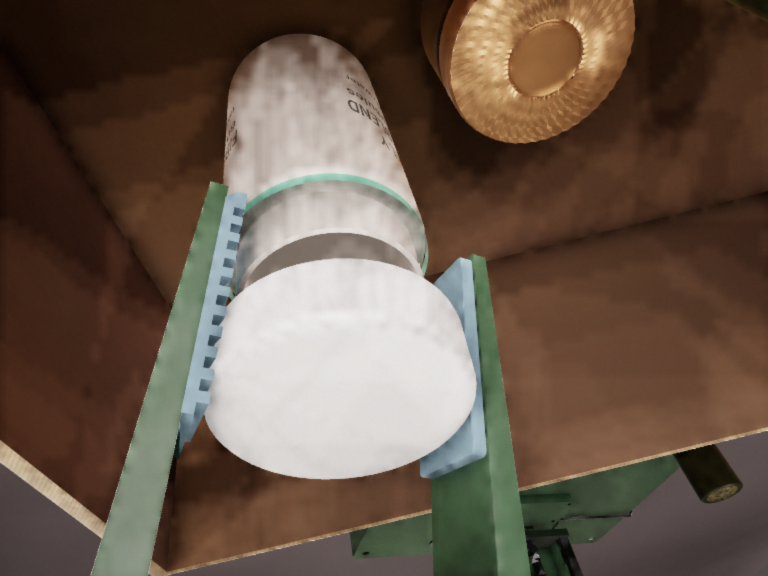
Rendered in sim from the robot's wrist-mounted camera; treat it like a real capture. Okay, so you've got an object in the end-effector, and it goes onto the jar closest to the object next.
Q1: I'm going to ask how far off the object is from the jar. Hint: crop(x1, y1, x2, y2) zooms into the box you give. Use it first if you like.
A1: crop(110, 120, 540, 550)
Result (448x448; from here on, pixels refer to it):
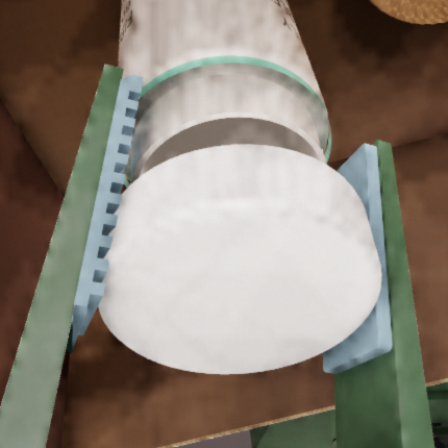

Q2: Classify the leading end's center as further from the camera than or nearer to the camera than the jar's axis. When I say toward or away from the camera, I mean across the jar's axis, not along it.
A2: Nearer

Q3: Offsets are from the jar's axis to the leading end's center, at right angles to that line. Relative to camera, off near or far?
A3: Near

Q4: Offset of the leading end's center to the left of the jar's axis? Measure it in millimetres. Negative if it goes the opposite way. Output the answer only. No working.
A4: +0.1

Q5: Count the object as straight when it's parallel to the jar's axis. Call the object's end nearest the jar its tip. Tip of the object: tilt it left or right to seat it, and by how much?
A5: Left by 4°

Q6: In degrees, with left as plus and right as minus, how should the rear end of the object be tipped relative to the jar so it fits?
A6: -4°

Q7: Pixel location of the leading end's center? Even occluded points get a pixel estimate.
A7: (239, 238)

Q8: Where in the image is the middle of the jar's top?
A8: (232, 191)

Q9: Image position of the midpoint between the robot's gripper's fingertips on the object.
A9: (240, 140)

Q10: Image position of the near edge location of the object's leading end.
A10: (223, 140)

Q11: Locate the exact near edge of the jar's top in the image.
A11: (220, 112)

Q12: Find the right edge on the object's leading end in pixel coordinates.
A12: (365, 224)

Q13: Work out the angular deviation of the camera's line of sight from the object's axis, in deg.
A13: 49

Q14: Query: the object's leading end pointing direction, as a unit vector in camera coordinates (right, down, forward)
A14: [-0.11, -0.68, 0.73]

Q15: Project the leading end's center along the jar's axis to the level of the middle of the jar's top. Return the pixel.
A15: (230, 185)

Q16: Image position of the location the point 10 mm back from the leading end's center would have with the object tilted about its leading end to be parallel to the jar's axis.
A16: (245, 279)
